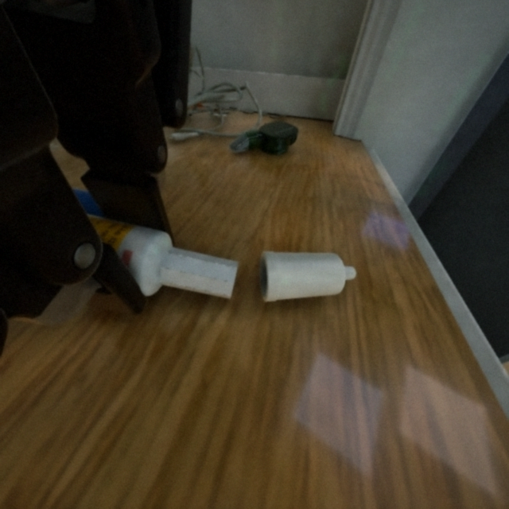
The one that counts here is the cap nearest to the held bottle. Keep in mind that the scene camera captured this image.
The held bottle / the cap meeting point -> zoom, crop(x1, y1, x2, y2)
crop(80, 130, 310, 360)
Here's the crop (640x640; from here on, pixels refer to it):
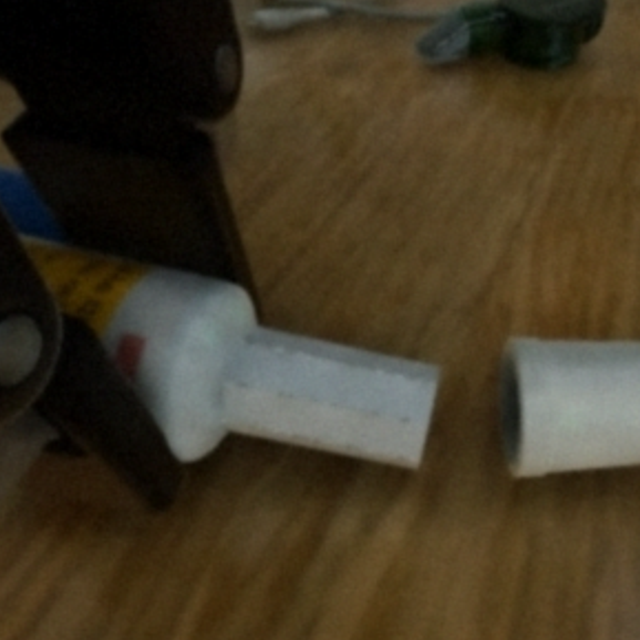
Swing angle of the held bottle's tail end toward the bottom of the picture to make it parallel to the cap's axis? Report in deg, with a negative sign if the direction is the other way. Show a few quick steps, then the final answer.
Leading end at (429, 418)
30 mm back along its center line: (218, 372)
If it were straight, that would be at (209, 426)
The difference has a component of 53.9 px toward the top of the picture
At about 7.23 px/mm, that's 53.9 / 7.23 = 7.5 mm
Its tail end leans asin(7.5 / 30) = 14° that way, so its leading end points toward the bottom of the picture
=> 14
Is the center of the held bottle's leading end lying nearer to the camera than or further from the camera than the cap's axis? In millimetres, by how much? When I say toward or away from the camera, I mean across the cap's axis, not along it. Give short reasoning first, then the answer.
Leading end at (429, 418), cap at (509, 407)
Gap along the axis ≈ 11.3 mm
Pushed straight in, it lands at (507, 415)
Its miss has a component of 2.9 px further from the camera
Scale that way ≈ 1.08 px/mm
Offset = 2.9 / 1.08 = 2.7 mm
=> further, 2.7 mm
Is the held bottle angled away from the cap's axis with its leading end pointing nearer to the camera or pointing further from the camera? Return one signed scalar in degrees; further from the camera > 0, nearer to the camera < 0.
0
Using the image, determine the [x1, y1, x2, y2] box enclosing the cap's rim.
[501, 349, 520, 465]
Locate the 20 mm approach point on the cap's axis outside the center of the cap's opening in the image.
(365, 412)
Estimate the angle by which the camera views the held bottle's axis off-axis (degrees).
89 degrees
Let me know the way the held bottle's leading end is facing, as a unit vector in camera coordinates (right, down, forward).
[0.97, 0.22, 0.08]
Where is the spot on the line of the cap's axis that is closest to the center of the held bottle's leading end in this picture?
(429, 410)
